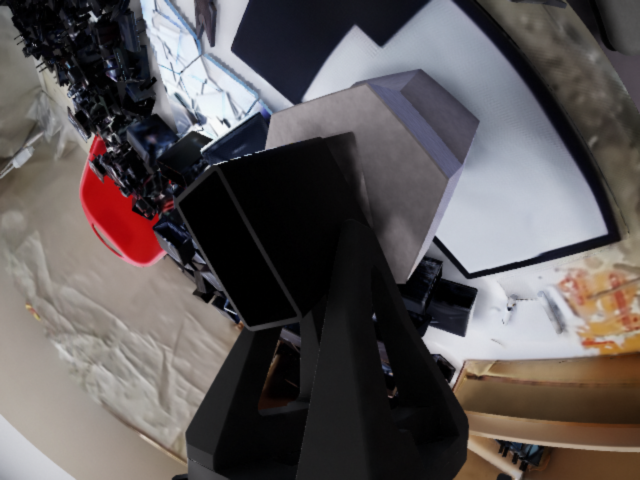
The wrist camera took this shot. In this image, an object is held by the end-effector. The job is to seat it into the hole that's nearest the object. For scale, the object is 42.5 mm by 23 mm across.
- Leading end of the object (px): [326, 199]
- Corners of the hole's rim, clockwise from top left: [295, 142], [353, 127], [377, 249], [320, 251]
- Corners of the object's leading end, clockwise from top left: [278, 162], [322, 133], [378, 239], [329, 257]
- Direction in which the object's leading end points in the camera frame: [0.48, -0.38, 0.79]
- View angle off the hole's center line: 31°
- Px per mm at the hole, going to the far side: 2.3
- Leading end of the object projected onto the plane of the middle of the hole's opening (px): [330, 197]
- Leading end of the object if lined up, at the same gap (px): [332, 195]
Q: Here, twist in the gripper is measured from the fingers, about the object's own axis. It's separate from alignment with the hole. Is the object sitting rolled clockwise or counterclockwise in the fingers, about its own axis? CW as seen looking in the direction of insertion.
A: Counterclockwise
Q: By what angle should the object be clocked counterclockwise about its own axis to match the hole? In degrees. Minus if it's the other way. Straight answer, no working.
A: -16
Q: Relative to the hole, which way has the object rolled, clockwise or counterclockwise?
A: Counterclockwise
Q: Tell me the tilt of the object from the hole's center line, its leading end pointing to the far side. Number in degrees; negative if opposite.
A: 0
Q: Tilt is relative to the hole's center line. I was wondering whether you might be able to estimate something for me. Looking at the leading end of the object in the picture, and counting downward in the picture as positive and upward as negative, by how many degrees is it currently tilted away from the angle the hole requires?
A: -4°
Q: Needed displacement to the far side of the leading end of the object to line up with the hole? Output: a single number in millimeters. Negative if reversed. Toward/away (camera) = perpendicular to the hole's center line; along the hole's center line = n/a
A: -2.9
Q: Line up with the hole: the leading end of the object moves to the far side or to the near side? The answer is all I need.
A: Near side
